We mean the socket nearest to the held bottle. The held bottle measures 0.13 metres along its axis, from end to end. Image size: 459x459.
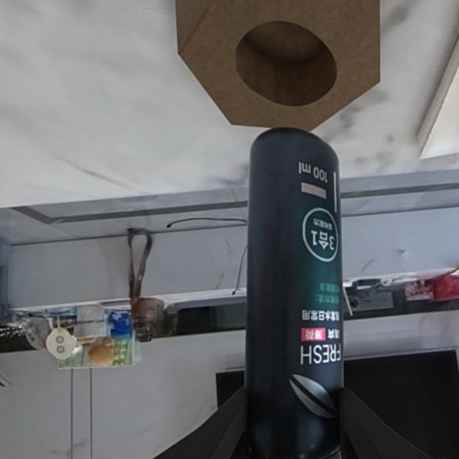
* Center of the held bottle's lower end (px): (295, 150)
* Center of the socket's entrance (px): (288, 70)
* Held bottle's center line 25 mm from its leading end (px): (295, 210)
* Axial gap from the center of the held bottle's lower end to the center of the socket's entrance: 31 mm
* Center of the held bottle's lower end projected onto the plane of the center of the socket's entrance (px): (288, 80)
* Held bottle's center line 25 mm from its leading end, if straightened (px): (301, 209)
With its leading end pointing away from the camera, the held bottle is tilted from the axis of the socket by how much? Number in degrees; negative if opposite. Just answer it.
-1
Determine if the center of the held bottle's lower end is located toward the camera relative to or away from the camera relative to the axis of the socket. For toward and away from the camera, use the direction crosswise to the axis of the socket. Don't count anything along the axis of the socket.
Away
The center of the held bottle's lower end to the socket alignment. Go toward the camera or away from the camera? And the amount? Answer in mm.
Toward, 5 mm
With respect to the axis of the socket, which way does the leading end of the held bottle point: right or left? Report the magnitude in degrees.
Right, 5°
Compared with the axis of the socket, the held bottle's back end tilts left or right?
Left
